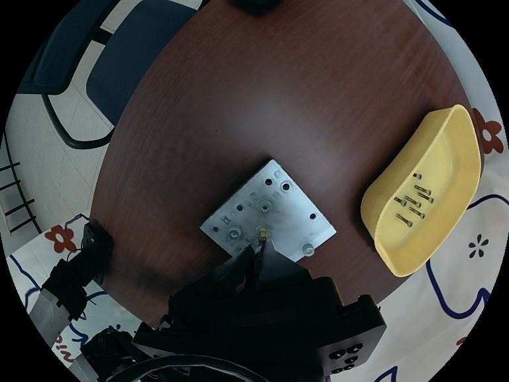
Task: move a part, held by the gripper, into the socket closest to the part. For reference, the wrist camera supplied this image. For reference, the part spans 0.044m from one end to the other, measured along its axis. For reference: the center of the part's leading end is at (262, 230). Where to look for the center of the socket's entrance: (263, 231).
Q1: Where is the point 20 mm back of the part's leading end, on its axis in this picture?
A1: (262, 241)
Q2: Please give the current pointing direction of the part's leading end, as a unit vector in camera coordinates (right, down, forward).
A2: [0.05, -0.30, 0.95]
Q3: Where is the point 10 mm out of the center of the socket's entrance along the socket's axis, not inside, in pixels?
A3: (262, 236)
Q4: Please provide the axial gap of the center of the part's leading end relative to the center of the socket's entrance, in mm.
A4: 9 mm
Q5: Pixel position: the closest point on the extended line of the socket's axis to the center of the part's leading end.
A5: (262, 235)
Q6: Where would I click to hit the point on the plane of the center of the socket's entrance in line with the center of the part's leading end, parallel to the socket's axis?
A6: (263, 226)
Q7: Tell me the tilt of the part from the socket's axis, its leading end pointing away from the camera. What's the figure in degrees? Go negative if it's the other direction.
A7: +1
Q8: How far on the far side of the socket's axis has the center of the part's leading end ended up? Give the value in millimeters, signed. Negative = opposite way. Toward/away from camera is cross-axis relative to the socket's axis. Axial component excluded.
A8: -6
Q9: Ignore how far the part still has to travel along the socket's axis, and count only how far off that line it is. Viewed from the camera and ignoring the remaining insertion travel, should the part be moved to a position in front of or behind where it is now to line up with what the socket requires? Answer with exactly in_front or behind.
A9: behind
